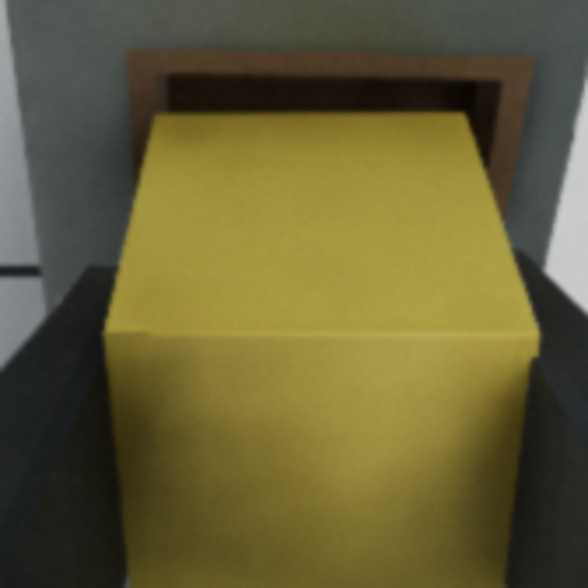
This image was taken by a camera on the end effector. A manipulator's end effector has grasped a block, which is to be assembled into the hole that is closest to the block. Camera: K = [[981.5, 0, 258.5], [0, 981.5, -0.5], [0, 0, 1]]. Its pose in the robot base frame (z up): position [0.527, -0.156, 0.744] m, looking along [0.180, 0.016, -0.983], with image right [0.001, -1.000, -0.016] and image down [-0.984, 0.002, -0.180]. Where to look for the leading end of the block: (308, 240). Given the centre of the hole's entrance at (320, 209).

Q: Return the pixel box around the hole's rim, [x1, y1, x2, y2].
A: [155, 72, 503, 325]

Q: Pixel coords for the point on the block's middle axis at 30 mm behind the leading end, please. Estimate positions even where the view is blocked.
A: (315, 413)

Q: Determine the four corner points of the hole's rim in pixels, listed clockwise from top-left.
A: (155, 72), (503, 80), (461, 325), (166, 319)

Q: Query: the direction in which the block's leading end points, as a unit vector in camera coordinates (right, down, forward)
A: [0.02, -0.40, 0.92]

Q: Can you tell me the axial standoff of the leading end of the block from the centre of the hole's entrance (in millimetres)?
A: 3.7 mm

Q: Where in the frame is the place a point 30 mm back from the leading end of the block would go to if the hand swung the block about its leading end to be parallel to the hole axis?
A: (316, 435)

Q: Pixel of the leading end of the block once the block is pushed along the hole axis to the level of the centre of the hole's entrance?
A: (307, 221)

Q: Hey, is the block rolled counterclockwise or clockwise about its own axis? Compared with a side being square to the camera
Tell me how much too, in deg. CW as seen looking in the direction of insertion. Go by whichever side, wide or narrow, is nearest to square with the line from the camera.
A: clockwise, 2°

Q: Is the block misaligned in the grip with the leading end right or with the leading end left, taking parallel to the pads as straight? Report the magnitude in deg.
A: 0°

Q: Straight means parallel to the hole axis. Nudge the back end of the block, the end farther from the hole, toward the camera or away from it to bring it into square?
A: Away from it

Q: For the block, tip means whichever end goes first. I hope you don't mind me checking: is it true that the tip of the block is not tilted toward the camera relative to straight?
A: Yes

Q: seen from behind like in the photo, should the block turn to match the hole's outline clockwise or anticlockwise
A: clockwise

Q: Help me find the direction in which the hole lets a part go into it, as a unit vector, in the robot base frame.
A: [0.65, 0.00, -0.76]

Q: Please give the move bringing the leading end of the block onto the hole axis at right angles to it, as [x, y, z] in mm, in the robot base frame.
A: [1.7, -1.8, 1.5]
